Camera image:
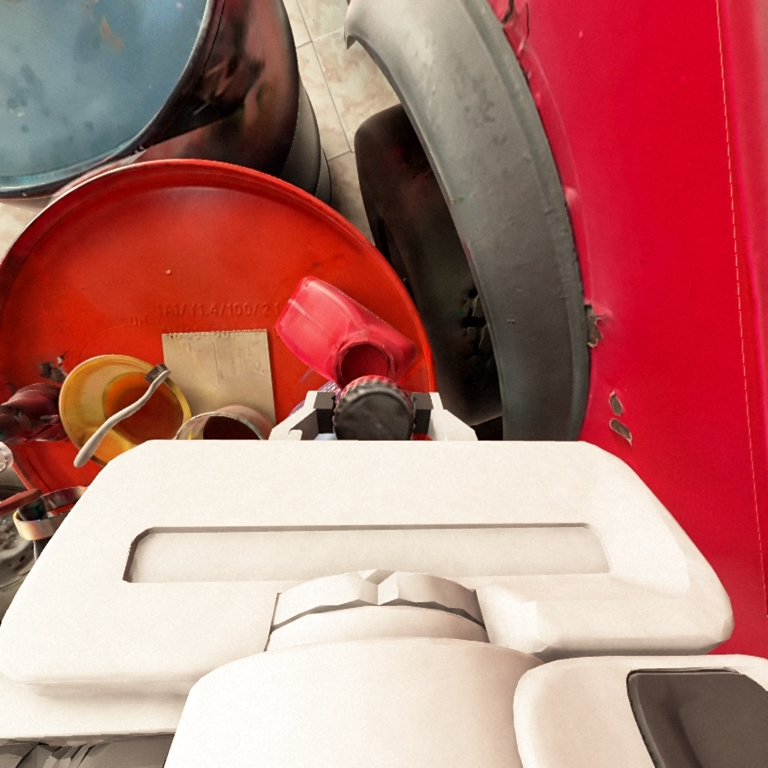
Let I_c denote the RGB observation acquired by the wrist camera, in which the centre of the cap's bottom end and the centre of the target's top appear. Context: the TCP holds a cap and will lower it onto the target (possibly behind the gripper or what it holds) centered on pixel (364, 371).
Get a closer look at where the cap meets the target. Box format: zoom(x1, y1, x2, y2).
zoom(290, 290, 510, 510)
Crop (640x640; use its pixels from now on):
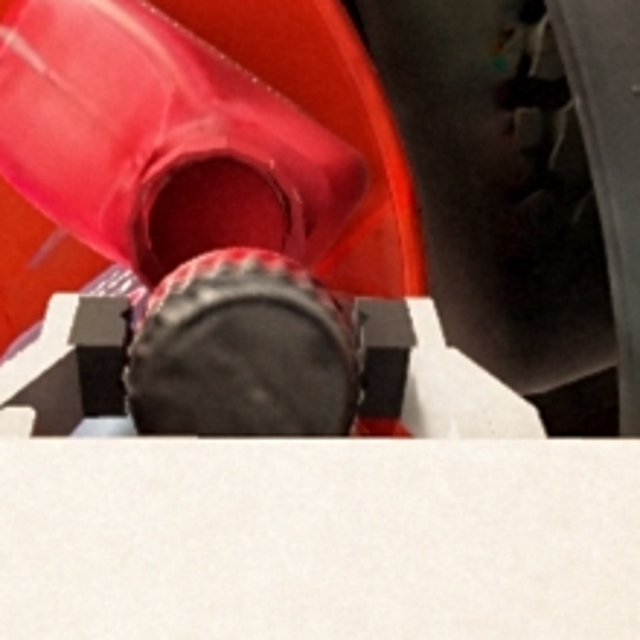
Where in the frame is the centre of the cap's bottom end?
(243, 358)
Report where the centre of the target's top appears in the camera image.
(216, 238)
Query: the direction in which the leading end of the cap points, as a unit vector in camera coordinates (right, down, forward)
[-0.04, -0.12, 0.99]
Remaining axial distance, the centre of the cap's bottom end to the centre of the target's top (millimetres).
Unclear from nearly end-on: probably 11 to 31 mm. A side view would settle it.
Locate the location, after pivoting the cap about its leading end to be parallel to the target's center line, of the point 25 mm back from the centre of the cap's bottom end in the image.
(245, 407)
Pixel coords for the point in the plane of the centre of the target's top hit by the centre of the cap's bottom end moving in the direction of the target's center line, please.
(242, 334)
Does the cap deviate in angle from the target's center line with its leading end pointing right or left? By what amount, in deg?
Right, 0.4°
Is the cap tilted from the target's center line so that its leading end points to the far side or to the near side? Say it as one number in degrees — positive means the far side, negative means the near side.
7.8
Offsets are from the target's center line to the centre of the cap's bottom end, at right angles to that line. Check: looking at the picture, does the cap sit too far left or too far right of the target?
Too far right
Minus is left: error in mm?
5.6 mm
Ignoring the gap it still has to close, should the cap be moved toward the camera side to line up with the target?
Yes
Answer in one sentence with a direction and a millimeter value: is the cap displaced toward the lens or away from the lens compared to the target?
It is displaced 21.5 mm away from the lens.
